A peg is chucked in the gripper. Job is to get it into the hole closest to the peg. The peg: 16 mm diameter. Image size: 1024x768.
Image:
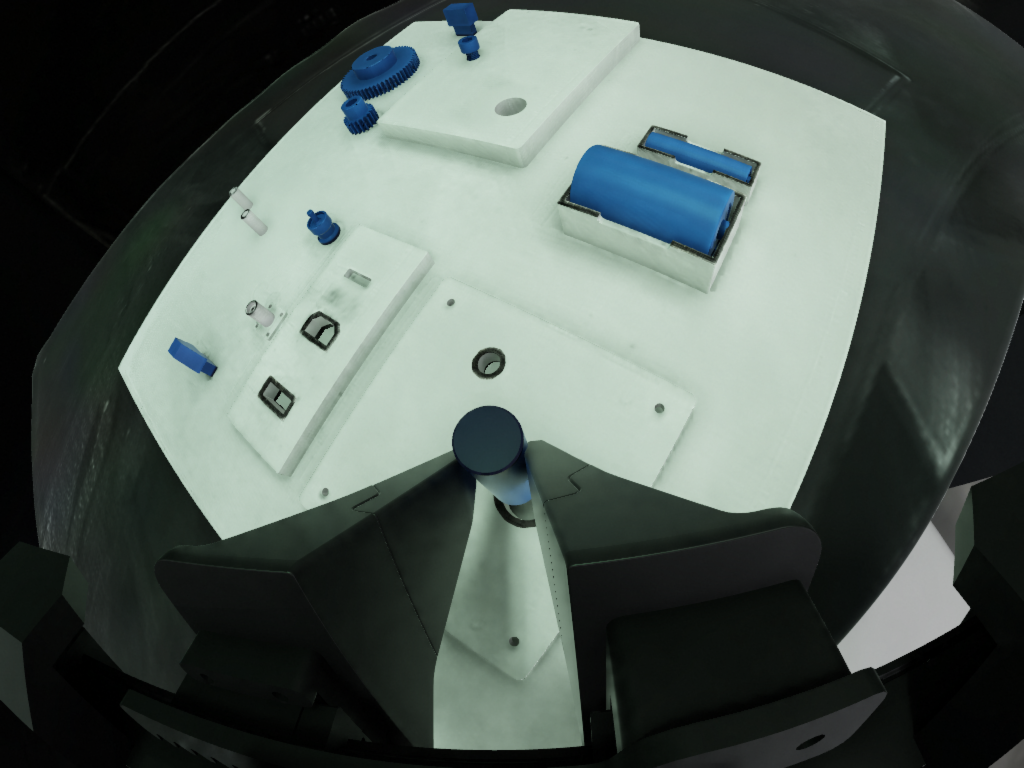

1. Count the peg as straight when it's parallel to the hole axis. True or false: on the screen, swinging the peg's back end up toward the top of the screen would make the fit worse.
True

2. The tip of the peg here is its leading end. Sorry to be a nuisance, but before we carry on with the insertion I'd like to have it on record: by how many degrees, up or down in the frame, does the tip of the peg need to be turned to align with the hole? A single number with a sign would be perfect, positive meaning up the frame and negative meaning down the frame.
+3°

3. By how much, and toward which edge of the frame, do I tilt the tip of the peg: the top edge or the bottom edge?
3° toward the top edge

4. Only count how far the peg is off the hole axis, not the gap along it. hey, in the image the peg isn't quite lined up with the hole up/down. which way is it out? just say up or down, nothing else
up

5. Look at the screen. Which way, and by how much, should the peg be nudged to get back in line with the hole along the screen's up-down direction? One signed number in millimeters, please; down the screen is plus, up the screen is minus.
+4 mm

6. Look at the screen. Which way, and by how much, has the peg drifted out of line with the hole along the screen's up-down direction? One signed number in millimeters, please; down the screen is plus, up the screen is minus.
-4 mm

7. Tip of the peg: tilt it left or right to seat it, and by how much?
Right by 6°

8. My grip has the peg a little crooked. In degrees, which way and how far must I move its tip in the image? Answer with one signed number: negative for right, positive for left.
-6°

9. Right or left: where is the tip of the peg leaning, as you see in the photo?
left

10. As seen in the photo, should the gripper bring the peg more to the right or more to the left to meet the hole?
It should bring it more to the right.
